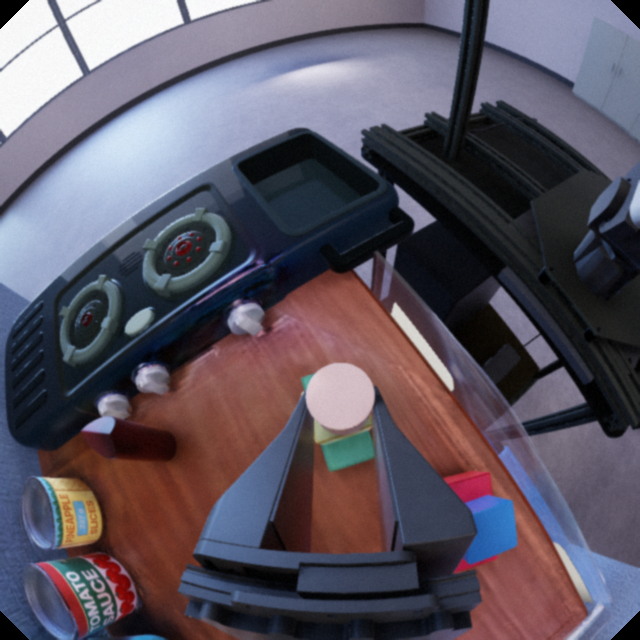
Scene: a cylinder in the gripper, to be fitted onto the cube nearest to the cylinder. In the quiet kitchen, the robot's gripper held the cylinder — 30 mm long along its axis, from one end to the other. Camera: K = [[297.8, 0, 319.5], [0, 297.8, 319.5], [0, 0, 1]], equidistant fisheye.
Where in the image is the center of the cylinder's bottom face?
(342, 407)
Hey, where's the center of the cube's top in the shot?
(336, 409)
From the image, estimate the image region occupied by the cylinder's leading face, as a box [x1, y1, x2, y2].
[314, 380, 370, 435]
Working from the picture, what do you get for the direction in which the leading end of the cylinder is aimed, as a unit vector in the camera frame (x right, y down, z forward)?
[0.11, 0.45, 0.89]
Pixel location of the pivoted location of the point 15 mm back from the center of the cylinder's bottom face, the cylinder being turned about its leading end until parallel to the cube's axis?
(341, 402)
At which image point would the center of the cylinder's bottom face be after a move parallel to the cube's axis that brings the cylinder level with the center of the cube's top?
(342, 407)
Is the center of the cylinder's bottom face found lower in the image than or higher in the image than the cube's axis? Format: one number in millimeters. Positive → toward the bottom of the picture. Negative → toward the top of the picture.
-0.5
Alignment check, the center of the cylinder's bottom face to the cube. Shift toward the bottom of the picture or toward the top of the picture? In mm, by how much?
0.5 mm down
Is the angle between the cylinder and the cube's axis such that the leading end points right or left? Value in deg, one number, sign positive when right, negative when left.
0
